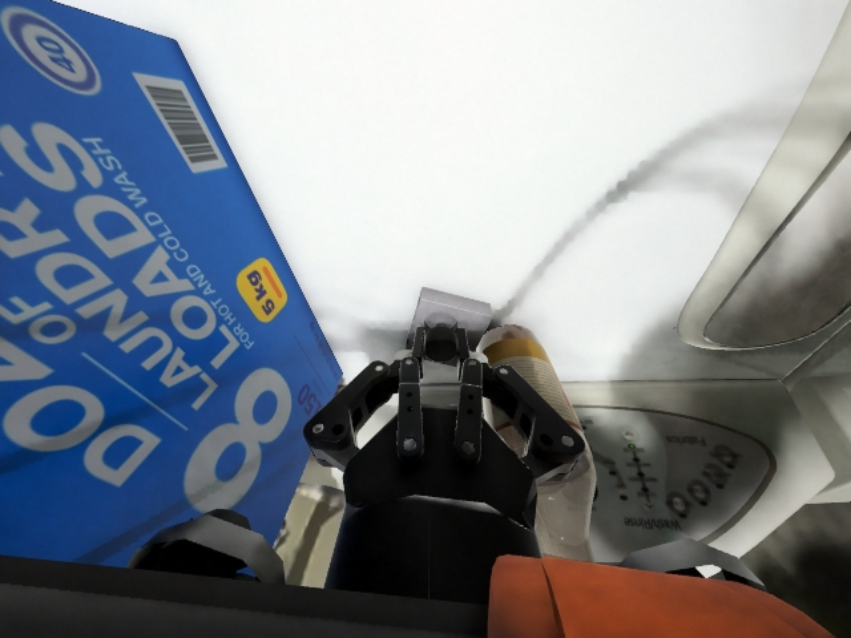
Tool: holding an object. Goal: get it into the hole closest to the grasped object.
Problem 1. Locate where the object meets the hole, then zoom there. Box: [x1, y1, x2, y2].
[360, 250, 500, 390]
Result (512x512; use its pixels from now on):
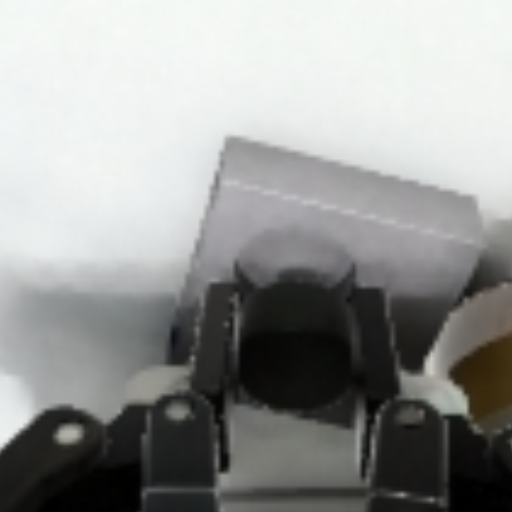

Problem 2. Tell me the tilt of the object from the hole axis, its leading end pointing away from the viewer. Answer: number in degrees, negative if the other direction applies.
-1.9

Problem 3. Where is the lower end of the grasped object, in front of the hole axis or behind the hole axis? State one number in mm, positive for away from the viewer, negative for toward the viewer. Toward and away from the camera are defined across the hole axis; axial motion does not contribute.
2.2

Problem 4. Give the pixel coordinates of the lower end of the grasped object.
(294, 326)

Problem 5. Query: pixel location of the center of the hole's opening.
(294, 275)

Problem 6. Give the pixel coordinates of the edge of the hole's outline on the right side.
(355, 276)

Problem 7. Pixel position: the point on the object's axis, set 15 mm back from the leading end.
(294, 373)

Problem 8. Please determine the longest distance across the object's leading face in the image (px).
124 px

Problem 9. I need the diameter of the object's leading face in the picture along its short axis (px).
89 px

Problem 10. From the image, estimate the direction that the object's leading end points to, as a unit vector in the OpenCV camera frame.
[0.06, -0.64, 0.77]

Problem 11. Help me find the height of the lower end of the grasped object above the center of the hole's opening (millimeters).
16.2 mm

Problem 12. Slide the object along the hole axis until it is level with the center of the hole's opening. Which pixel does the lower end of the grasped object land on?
(295, 282)
